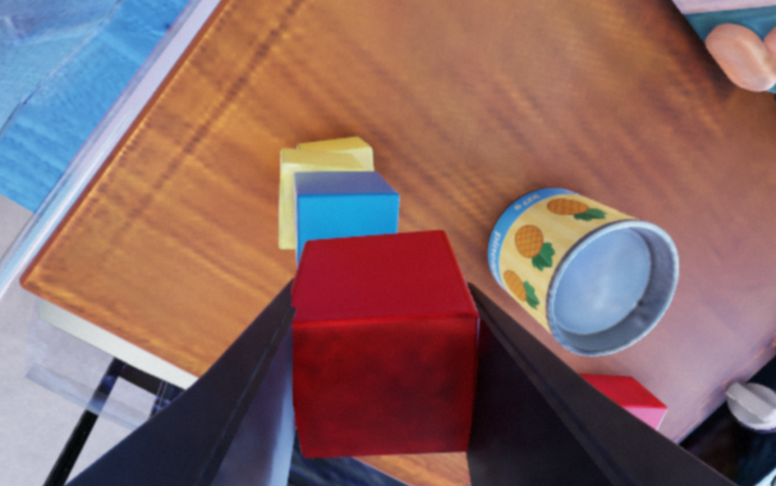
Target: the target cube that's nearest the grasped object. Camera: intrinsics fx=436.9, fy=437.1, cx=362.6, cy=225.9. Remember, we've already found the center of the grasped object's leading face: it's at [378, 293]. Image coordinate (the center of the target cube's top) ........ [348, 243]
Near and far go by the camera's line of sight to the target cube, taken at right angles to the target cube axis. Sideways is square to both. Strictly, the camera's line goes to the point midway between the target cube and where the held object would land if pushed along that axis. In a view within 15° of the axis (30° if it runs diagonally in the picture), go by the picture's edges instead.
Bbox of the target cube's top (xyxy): [296, 192, 400, 292]
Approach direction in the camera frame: [-0.19, -0.34, 0.92]
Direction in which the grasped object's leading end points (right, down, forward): [0.00, -0.42, 0.91]
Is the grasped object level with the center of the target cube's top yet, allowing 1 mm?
No
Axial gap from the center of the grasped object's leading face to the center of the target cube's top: 3.07 cm
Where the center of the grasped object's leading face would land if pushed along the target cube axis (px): [354, 241]
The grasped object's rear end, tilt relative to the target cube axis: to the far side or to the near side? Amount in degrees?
0.3° to the far side
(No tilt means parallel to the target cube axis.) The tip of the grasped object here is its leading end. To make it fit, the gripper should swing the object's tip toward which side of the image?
Left
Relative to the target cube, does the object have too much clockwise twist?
No.
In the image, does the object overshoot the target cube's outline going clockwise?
No.
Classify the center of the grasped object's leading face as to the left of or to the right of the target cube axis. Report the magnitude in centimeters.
0.18 cm right
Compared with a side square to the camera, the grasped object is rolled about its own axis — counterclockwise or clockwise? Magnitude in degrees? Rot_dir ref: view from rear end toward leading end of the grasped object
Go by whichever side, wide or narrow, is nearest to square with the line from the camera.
0.7° counterclockwise
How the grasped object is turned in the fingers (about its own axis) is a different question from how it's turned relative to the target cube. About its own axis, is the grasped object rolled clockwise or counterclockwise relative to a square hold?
Counterclockwise
